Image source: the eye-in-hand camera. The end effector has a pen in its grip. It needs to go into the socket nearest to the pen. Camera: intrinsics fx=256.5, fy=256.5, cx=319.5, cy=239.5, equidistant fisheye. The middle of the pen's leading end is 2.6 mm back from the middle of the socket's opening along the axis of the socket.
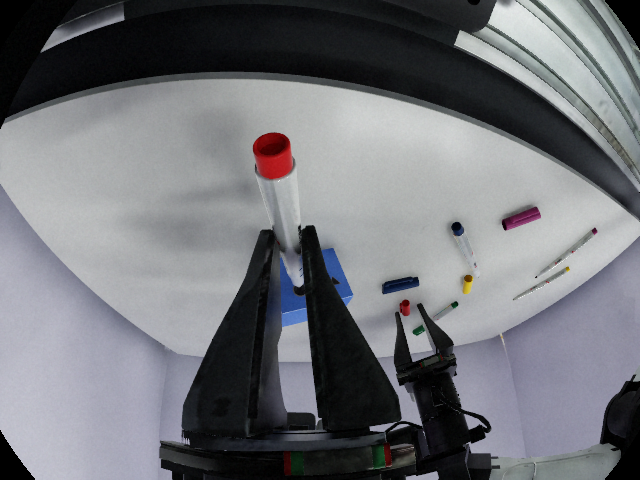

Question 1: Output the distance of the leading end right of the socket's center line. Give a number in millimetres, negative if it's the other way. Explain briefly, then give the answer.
Leading end at (299, 286), socket at (300, 289)
Gap along the axis ≈ 2.6 mm
Pushed straight in, it lands at (298, 287)
Its miss has a component of 1.6 px left
Scale that way ≈ 1.39 px/mm
Offset = 1.6 / 1.39 = 1.2 mm
Final answer: -1.2
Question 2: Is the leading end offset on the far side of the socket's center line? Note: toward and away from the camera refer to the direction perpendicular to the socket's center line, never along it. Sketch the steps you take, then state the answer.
Leading end at (299, 286), socket at (300, 289)
Gap along the axis ≈ 2.6 mm
Pushed straight in, it lands at (298, 287)
Its miss has a component of 1.6 px away from the camera
Scale that way ≈ 1.24 px/mm
Offset = 1.6 / 1.24 = 1.3 mm
Final answer: Yes
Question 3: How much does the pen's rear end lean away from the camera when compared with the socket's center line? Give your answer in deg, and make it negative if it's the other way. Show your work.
Leading end at (299, 286)
50 mm back along its center line: (294, 264)
If it were straight, that would be at (309, 246)
The difference has a component of 18.8 px towards the camera
At about 1.55 px/mm, that's 18.8 / 1.55 = 12.1 mm
Its rear end leans asin(12.1 / 50) = 14° that way, so its leading end points away from the camera
Final answer: -14
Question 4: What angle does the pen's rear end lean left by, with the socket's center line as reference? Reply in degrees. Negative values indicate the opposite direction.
6
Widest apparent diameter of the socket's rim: 13 px
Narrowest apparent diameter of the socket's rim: 11 px
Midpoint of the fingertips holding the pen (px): (291, 247)
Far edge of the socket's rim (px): (301, 284)
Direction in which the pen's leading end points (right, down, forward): [-0.02, 0.41, 0.91]
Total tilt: 15°
